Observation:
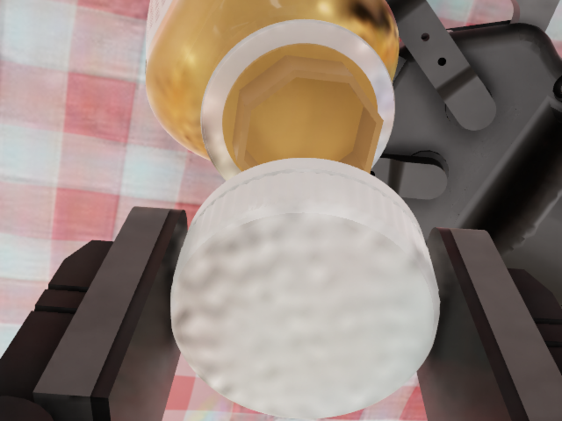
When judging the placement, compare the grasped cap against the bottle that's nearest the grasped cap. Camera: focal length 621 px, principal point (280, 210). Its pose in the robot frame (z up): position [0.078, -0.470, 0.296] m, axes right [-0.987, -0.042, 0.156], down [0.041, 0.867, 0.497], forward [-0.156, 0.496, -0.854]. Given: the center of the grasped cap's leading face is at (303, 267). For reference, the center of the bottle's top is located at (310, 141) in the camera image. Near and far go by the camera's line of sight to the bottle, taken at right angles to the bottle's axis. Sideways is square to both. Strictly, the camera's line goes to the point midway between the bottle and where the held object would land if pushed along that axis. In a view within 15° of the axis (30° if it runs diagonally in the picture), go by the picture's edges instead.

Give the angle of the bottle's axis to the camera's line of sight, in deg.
26°
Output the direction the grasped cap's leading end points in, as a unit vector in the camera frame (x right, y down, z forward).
[0.04, -0.48, 0.88]
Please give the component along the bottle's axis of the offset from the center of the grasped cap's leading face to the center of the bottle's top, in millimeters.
38 mm
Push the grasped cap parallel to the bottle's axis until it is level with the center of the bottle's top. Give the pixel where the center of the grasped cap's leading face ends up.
(268, 158)
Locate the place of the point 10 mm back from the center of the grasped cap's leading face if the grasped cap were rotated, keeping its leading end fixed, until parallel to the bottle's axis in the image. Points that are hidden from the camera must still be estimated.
(317, 310)
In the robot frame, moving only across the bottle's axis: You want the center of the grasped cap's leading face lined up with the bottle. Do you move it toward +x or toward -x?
-x
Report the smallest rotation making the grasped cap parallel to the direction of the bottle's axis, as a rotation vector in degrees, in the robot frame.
[-1, -11, 0]
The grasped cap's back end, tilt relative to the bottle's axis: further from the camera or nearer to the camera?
nearer
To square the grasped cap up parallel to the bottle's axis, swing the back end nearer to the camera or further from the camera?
further
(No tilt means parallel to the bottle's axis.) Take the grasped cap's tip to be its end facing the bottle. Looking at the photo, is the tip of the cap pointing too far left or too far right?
It's pointing too far right.
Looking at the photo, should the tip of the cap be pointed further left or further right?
It should be pointed further left.
